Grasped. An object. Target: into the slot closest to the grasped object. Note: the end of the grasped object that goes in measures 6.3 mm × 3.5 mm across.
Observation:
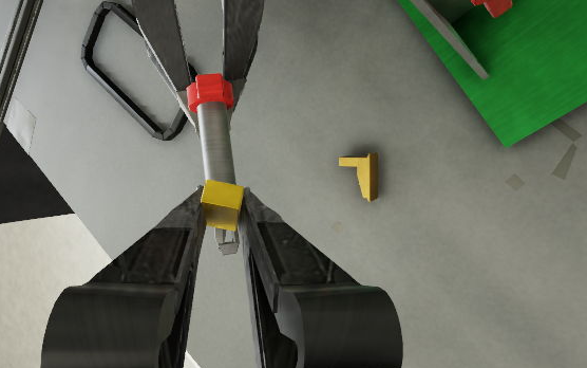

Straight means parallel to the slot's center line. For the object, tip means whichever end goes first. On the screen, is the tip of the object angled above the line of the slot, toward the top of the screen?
No
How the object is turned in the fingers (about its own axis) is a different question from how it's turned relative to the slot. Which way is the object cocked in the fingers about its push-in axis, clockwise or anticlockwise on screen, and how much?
clockwise, 11°
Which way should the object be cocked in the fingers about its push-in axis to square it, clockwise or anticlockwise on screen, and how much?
anticlockwise, 11°
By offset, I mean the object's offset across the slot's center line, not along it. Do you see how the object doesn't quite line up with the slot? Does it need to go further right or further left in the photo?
It needs to go further right.
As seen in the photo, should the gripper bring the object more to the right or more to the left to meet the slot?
It should bring it more to the right.
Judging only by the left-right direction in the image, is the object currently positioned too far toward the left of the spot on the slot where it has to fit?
Yes
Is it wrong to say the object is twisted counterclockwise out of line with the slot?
Yes
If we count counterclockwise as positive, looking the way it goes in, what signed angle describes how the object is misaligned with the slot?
-19°
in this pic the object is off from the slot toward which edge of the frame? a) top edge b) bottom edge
b
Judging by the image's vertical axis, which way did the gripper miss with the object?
Down
